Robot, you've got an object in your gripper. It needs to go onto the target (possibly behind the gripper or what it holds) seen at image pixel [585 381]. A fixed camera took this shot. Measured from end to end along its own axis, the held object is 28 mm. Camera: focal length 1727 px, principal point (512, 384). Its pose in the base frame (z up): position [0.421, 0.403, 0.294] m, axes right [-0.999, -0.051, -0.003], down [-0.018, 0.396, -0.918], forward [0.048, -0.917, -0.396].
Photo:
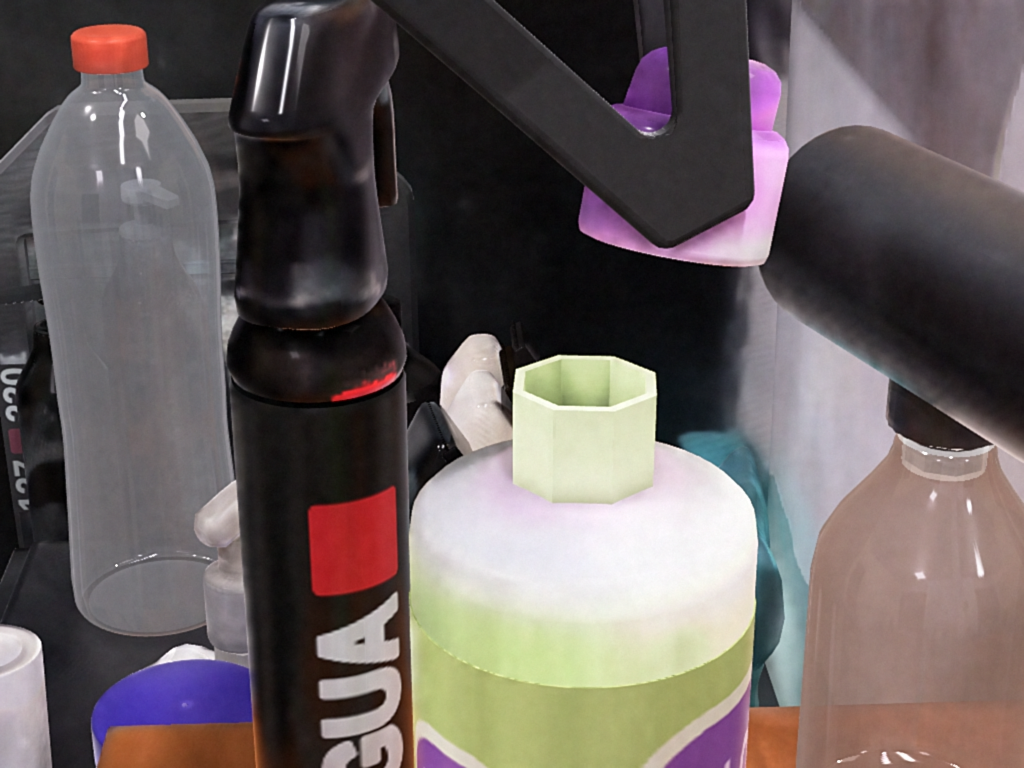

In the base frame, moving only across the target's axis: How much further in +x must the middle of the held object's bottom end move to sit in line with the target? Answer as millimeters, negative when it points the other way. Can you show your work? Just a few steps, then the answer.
Move right ≈ -12.0 mm, along [-1.00, 0.02, 0.00]
Move away from the camera ≈ -1.7 mm, along [-0.02, -1.00, 0.00]
x: -12.0 × -1.0 + -1.7 × -0.02 = 12.0 mm
Answer: 12.0

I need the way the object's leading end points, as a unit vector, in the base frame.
[0.16, 0.19, -0.97]

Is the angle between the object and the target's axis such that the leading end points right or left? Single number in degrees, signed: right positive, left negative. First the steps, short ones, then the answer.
Leading end at (671, 247)
10 mm back along its center line: (684, 178)
If it were straight, that would be at (673, 179)
The difference has a component of 11.1 px right
At about 7.1 px/mm, that's 11.1 / 7.1 = 1.6 mm
Its upper end leans asin(1.6 / 10) = 9° that way, so its leading end points left
Answer: -9

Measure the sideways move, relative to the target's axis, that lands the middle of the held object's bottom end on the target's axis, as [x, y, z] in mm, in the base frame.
[12.0, 1.5, 0.0]

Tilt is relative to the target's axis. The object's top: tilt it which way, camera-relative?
Toward the camera.

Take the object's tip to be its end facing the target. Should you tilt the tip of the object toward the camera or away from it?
away

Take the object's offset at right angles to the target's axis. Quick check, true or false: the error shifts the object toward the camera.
False

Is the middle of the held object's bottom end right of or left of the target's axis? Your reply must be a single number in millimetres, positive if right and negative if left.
12.0

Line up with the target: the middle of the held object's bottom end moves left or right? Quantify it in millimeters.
Left, 12.0 mm

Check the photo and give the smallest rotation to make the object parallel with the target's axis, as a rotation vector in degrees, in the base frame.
[-11, 9, 0]

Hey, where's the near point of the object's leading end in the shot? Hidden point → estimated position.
(676, 260)

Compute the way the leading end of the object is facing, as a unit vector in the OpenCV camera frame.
[-0.17, 0.96, 0.21]

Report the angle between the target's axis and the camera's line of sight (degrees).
67°

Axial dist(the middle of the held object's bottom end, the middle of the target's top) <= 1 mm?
No

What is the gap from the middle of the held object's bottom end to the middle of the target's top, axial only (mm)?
20.5 mm

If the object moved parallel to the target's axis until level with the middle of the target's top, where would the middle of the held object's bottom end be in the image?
(666, 379)

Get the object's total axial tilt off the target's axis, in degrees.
15°
